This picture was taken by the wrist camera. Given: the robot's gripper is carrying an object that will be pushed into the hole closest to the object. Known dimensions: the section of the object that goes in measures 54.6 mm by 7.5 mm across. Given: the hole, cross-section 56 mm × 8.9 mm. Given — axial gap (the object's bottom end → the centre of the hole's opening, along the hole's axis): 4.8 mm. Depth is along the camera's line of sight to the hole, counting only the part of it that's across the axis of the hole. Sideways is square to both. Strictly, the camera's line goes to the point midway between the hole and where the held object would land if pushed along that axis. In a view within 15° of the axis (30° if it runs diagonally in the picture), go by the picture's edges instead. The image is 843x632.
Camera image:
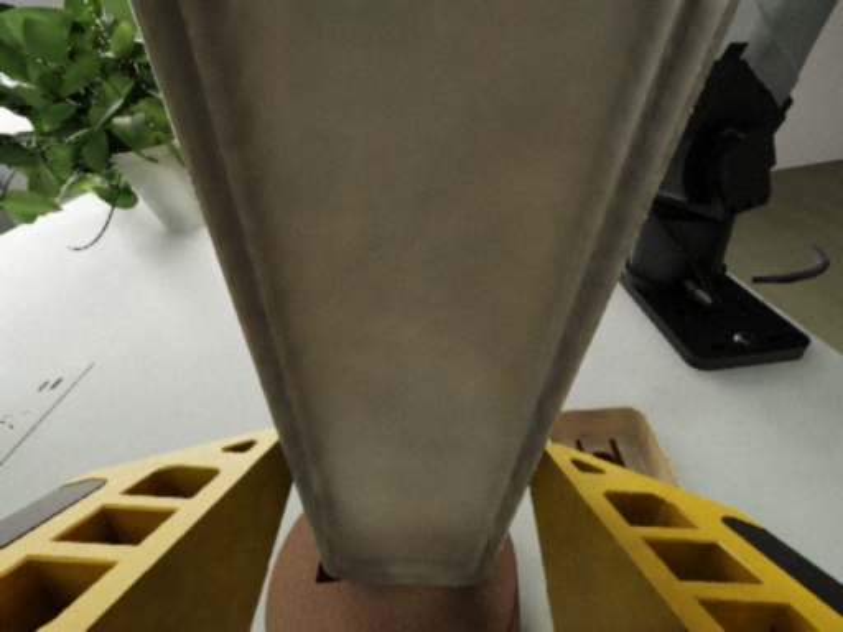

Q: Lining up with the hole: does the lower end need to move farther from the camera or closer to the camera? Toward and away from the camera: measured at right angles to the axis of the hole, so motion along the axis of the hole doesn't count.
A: Farther

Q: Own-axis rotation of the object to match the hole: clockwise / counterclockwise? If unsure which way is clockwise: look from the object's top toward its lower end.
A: Counterclockwise

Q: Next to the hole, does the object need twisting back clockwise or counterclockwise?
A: counterclockwise

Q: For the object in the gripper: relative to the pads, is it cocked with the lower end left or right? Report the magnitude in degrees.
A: 0°

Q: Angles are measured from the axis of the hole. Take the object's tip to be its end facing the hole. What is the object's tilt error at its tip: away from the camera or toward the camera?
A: The tip is off by 10° away from the camera.

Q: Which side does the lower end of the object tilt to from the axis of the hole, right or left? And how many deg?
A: 8° left

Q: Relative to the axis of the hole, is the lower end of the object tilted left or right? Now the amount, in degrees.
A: 8° left
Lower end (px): (407, 573)
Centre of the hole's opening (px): (389, 563)
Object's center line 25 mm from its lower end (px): (408, 545)
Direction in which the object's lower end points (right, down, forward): [-0.04, 0.76, 0.65]
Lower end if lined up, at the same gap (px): (386, 557)
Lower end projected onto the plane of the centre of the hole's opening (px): (409, 578)
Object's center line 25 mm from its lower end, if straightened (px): (392, 539)
